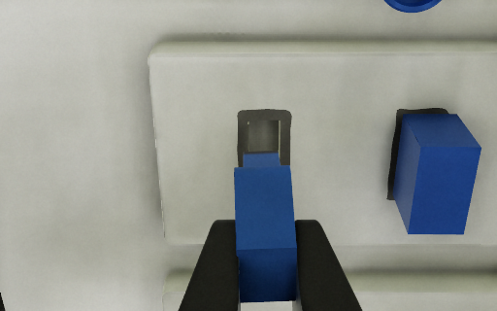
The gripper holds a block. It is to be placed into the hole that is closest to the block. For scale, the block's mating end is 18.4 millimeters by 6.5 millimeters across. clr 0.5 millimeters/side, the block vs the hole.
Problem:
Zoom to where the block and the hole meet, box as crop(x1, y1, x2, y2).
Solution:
crop(50, 11, 350, 311)
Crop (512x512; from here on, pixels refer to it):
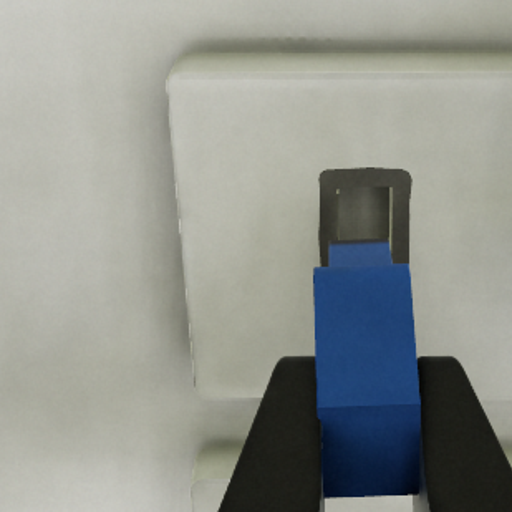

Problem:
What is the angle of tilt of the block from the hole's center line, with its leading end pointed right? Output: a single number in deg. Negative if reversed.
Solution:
-1

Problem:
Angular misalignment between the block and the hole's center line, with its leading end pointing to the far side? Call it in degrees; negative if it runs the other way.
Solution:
4

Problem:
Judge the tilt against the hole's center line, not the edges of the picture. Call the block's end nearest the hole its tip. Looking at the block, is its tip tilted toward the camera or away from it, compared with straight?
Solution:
away

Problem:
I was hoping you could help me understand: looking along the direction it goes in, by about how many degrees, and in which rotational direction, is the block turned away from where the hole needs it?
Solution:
2° counterclockwise

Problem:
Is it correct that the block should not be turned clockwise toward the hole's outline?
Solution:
No

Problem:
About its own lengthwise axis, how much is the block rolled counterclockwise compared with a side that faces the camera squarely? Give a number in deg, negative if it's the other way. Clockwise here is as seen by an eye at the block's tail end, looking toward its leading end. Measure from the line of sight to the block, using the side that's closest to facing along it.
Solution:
-1

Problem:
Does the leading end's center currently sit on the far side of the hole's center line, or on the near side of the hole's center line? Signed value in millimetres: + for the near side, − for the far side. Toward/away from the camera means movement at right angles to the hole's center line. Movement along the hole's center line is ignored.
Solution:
4.8

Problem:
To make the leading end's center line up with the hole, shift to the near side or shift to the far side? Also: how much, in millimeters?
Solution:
4.8 mm to the far side

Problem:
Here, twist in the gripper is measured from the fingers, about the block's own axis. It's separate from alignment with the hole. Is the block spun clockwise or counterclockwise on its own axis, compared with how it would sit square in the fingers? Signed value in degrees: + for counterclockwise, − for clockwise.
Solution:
2

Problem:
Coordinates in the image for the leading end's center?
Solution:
[361, 314]

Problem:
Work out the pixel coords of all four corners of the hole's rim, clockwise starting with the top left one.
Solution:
[336, 185], [393, 185], [390, 311], [337, 311]

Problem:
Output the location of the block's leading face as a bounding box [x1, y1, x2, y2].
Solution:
[329, 238, 392, 385]

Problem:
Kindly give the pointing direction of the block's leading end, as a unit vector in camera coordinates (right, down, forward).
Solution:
[-0.01, -0.40, 0.91]

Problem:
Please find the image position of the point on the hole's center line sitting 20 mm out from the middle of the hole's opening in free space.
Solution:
[365, 331]

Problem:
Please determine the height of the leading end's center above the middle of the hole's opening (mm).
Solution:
24.0

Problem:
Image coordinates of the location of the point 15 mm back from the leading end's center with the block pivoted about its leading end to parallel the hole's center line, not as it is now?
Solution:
[362, 394]

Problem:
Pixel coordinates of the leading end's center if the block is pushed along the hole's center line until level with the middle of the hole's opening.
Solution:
[360, 219]
